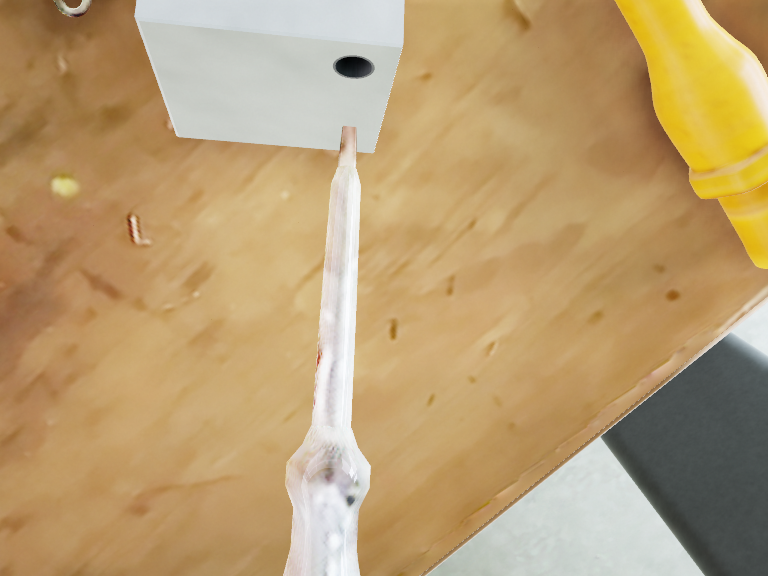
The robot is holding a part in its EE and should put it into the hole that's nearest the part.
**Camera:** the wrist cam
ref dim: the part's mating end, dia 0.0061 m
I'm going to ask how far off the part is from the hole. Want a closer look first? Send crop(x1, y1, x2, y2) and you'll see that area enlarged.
crop(220, 0, 510, 290)
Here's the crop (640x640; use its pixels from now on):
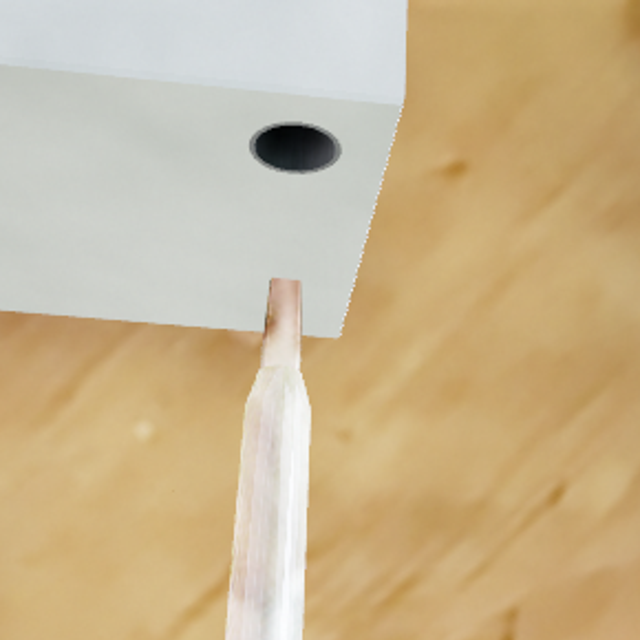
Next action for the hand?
Move the part 5.5 mm to the near side. Then slide it straight in.
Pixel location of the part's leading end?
(285, 280)
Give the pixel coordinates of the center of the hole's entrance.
(295, 148)
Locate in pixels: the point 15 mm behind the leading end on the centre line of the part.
(275, 448)
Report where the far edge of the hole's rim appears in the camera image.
(294, 171)
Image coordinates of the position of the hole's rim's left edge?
(253, 146)
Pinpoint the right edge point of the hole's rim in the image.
(337, 151)
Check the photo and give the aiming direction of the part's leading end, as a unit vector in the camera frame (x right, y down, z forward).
[0.04, -0.97, 0.24]
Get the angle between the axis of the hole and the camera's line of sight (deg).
58
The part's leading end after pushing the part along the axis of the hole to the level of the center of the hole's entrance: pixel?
(290, 183)
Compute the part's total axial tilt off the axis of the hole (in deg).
1
